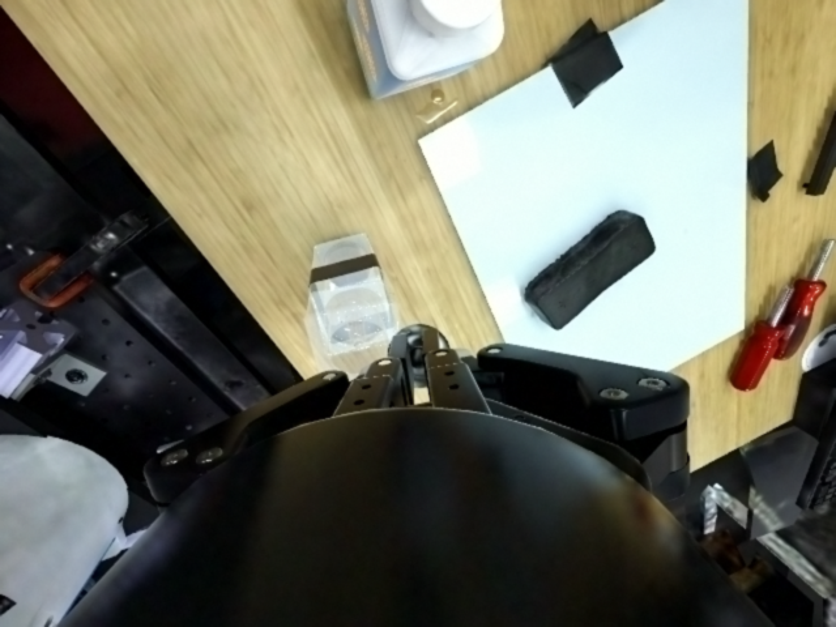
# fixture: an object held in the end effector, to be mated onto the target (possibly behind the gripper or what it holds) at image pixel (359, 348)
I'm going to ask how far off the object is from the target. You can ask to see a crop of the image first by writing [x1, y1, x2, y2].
[170, 170, 520, 520]
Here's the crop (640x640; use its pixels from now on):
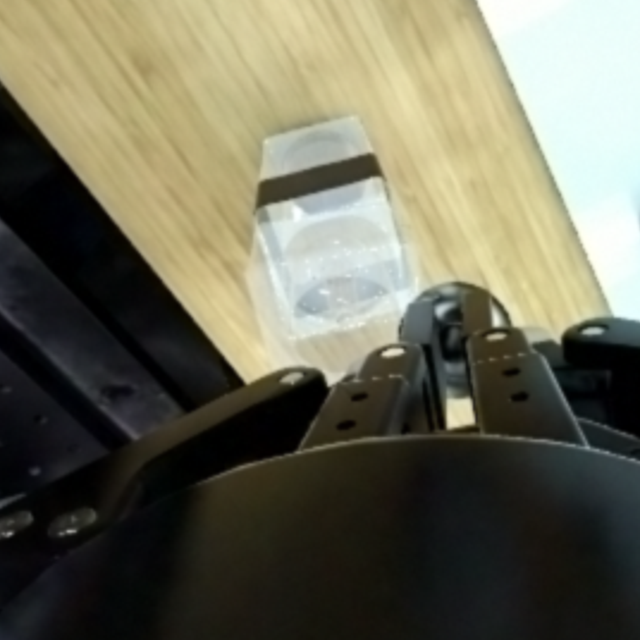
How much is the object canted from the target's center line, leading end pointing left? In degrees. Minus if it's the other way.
-8
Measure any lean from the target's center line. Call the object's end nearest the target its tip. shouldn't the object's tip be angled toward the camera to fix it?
yes
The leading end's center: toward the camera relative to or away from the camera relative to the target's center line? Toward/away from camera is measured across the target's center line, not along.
away
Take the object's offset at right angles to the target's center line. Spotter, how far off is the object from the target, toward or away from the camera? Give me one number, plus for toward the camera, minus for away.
-6.4 mm
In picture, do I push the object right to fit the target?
No
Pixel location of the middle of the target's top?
(346, 326)
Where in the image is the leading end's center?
(456, 340)
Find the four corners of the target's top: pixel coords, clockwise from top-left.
(241, 268), (417, 237), (436, 376), (280, 410)
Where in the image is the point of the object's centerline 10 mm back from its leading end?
(454, 344)
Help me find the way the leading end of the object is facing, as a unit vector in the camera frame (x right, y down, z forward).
[0.04, 0.03, 1.00]
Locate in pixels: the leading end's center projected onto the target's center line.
(350, 351)
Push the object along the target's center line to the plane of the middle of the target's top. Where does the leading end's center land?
(445, 316)
